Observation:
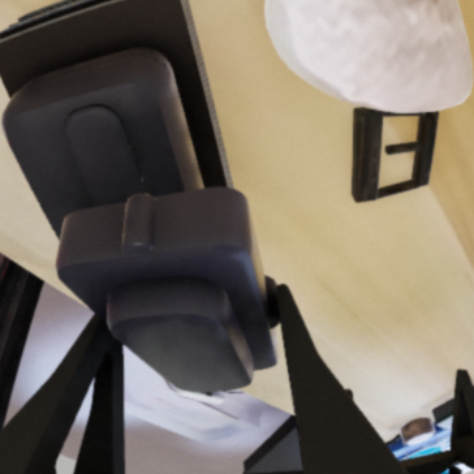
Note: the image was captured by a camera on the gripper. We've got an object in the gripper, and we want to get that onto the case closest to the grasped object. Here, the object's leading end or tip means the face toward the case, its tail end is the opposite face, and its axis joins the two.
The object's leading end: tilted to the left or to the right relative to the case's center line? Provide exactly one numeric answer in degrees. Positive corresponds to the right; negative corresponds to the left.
-2
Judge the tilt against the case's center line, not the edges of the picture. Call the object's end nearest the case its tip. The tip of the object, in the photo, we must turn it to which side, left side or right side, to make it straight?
right
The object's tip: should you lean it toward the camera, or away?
away
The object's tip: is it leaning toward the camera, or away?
toward
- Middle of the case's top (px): (125, 215)
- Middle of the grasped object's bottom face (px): (193, 291)
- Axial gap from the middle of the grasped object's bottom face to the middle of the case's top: 41 mm
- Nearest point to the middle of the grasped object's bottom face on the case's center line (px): (111, 291)
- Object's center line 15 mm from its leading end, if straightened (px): (193, 327)
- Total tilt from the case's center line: 15 deg
